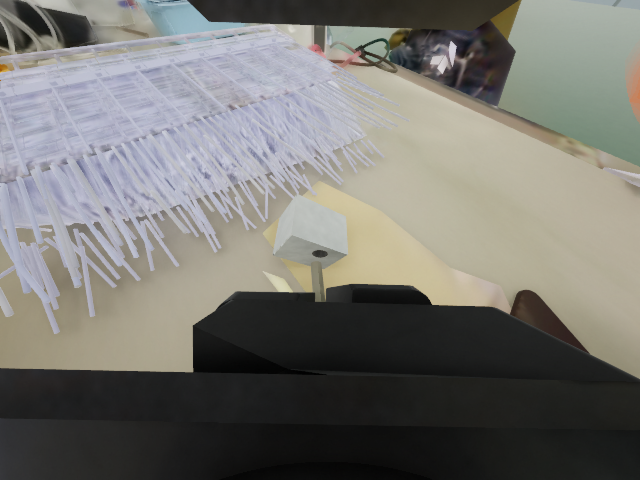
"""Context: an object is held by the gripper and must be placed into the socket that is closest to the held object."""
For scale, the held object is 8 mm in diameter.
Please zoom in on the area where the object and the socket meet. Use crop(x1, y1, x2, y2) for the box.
crop(250, 220, 350, 320)
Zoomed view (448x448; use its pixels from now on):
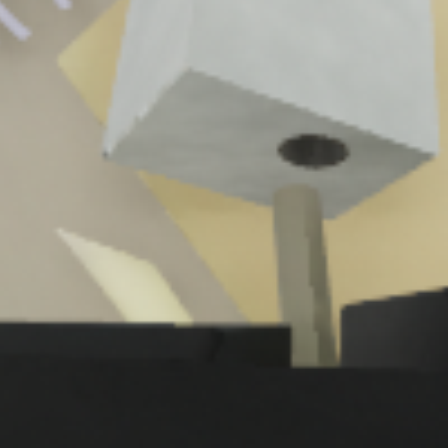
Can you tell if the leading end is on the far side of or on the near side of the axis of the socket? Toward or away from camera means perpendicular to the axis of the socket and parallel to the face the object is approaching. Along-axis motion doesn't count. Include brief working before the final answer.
Leading end at (295, 194), socket at (313, 152)
Gap along the axis ≈ 9.6 mm
Pushed straight in, it lands at (297, 143)
Its miss has a component of 8.1 px to the near side
Scale that way ≈ 2.85 px/mm
Offset = 8.1 / 2.85 = 2.8 mm
So: Near side
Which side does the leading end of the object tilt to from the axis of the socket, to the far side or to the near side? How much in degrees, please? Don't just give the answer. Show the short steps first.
If it were straight, the object would be seen about 64° from end-on
It's seen about 65° from end-on
Its tail end leans 65 - 64 = 1° to the far side, so its leading end points to the near side
So: 1° to the near side
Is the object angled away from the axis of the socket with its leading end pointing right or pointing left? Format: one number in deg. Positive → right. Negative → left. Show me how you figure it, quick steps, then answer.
Leading end at (295, 194)
20 mm back along its center line: (306, 314)
If it were straight, that would be at (290, 314)
The difference has a component of 16.3 px right
At about 6.63 px/mm, that's 16.3 / 6.63 = 2.5 mm
Its tail end leans asin(2.5 / 20) = 7° that way, so its leading end points left
So: -7
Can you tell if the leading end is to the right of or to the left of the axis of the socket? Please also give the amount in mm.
2.6 mm left
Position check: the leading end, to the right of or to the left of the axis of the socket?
Left
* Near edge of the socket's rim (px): (313, 136)
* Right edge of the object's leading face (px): (319, 192)
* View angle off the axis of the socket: 61°
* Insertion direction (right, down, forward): [0.03, -0.84, 0.54]
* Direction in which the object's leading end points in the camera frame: [-0.09, -0.84, 0.54]
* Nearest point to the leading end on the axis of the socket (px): (311, 202)
